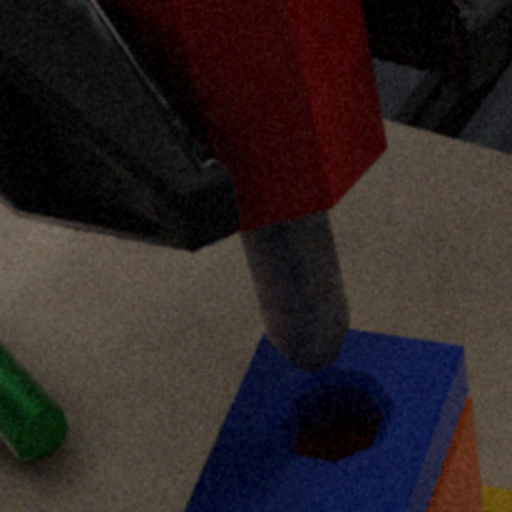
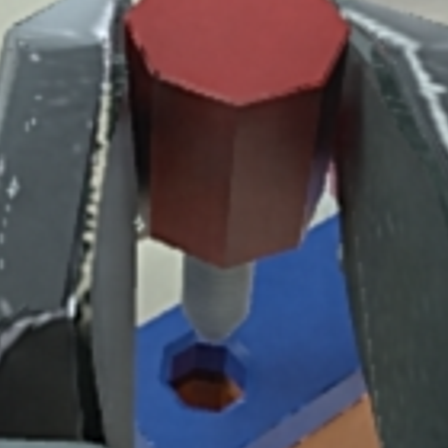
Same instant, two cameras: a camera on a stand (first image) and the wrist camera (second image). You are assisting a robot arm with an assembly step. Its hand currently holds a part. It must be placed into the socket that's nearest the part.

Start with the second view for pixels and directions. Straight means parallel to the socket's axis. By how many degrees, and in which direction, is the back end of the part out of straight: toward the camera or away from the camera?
4°, toward the camera
